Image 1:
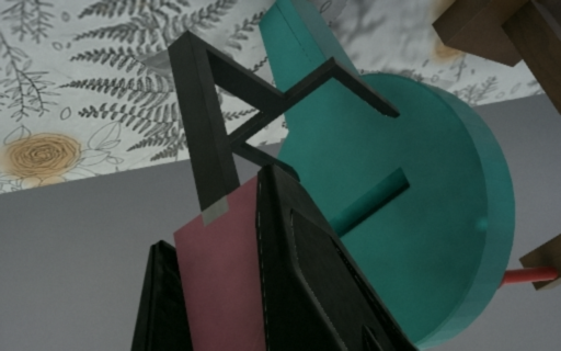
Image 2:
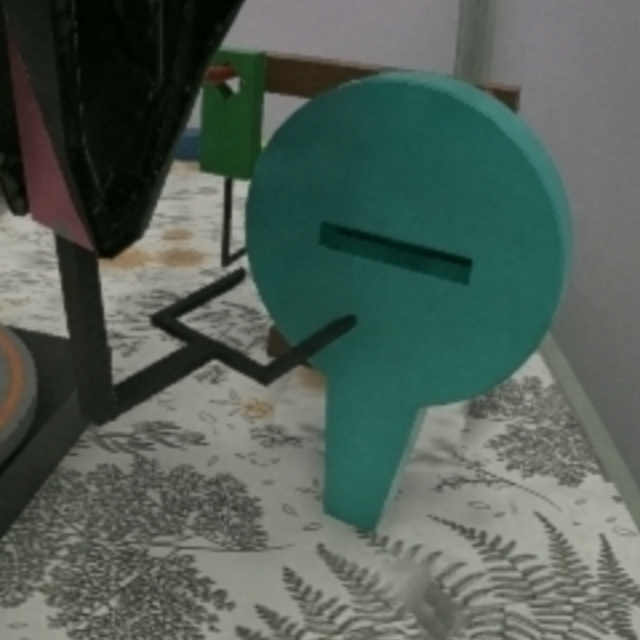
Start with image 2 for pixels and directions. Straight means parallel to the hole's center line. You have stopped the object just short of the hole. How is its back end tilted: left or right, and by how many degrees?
Left, 13°
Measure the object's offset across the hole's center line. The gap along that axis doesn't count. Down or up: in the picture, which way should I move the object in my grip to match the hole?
up
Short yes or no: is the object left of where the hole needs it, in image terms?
Yes
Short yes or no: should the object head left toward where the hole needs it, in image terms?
No
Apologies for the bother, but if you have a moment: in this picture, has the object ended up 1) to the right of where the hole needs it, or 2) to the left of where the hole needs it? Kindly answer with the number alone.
2
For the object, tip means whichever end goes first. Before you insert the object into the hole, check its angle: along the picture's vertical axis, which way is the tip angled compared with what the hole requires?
Up
